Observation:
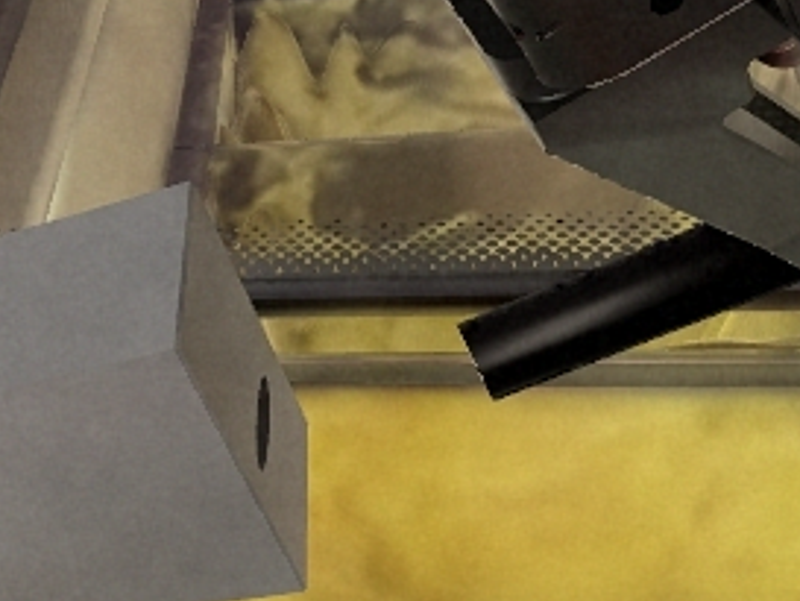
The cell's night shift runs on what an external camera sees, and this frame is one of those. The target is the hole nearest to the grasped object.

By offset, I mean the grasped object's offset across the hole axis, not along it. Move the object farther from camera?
No

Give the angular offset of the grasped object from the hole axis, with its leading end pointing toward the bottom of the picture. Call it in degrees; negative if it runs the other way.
10.9

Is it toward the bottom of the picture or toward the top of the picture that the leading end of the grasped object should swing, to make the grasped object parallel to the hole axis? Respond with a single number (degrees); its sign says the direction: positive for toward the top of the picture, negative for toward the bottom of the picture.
10.9

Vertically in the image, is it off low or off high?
High

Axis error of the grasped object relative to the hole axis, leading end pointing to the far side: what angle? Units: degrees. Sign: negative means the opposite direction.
-8.3

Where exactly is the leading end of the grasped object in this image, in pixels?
[474, 361]

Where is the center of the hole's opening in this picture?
[263, 422]

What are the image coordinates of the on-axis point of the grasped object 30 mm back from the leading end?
[706, 269]

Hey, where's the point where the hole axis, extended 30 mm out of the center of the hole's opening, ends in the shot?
[483, 378]

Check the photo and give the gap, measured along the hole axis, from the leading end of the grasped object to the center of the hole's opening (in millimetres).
29.1 mm

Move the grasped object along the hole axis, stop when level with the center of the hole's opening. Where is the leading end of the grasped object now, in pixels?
[264, 405]

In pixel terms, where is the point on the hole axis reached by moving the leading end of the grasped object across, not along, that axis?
[475, 379]

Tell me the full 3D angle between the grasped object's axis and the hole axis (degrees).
13.6°
